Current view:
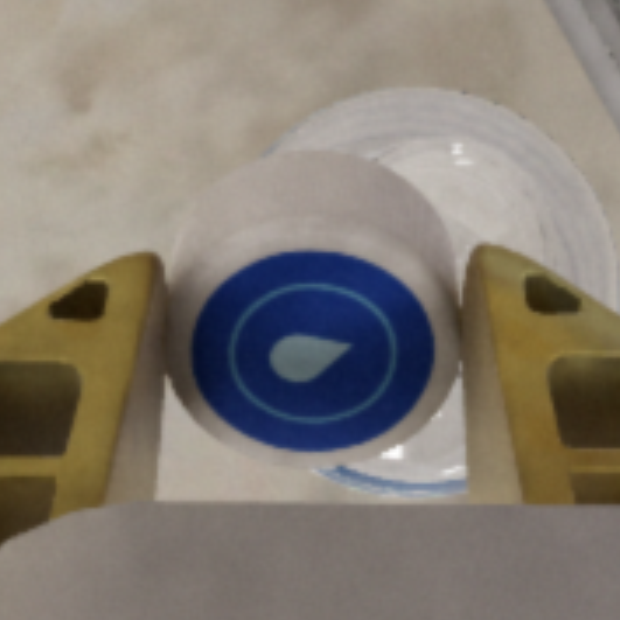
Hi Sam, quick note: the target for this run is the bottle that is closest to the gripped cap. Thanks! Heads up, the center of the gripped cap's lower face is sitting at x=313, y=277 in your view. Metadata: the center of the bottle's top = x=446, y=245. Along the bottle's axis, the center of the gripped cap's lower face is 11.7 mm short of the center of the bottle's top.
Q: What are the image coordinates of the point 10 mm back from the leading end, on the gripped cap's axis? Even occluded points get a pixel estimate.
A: x=313, y=326
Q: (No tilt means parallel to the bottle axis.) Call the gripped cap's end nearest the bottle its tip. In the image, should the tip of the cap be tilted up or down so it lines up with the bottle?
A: down
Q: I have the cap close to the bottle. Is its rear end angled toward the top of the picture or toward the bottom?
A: Bottom
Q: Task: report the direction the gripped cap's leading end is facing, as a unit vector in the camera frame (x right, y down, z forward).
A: [-0.05, -0.52, 0.86]
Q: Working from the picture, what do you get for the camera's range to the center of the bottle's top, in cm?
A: 16.9 cm
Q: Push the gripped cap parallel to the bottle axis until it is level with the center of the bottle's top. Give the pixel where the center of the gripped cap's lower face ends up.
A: x=314, y=288
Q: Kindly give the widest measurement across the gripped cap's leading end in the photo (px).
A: 284 px
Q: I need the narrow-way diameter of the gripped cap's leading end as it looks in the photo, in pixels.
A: 243 px
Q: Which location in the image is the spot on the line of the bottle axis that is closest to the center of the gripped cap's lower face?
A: x=456, y=231
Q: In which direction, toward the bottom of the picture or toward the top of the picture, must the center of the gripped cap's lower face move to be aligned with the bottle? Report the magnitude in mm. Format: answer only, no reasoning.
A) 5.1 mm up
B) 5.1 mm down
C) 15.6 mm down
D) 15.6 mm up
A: A
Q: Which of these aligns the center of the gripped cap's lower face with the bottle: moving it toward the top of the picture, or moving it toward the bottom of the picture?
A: Up
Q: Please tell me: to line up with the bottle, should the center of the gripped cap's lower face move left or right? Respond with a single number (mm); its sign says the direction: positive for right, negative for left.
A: 15.5
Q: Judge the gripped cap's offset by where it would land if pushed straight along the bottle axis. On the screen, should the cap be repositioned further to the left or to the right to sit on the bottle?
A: It should be repositioned further to the right.
